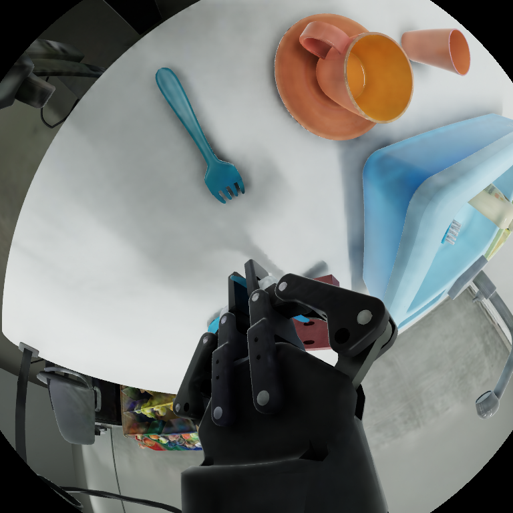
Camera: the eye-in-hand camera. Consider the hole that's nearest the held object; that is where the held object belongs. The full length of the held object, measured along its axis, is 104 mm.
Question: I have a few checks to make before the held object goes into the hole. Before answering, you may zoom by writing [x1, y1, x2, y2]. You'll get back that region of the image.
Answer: [240, 280, 340, 380]
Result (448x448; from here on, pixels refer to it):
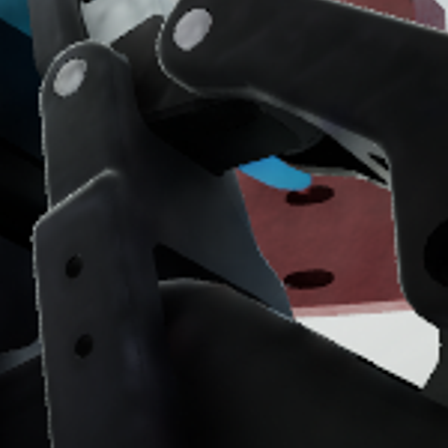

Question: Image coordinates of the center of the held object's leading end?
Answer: (300, 185)

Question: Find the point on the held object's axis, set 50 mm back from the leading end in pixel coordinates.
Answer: (180, 109)

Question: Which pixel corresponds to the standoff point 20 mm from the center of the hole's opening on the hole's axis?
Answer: (269, 179)

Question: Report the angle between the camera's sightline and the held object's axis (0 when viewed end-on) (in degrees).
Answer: 32.6°

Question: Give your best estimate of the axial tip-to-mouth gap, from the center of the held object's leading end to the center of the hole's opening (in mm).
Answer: 9.8 mm

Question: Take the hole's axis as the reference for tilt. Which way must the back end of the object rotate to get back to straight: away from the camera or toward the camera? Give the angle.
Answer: Toward the camera, 3.2°

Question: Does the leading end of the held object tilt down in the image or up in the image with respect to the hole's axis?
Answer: Down

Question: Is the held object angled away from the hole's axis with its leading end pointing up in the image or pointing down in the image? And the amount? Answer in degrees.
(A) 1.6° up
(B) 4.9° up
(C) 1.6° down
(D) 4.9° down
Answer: D

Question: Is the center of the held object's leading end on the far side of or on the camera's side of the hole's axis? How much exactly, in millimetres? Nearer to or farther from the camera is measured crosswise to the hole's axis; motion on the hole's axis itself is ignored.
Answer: Camera's side, 2.2 mm

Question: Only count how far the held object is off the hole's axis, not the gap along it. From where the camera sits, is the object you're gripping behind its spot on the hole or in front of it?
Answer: In front
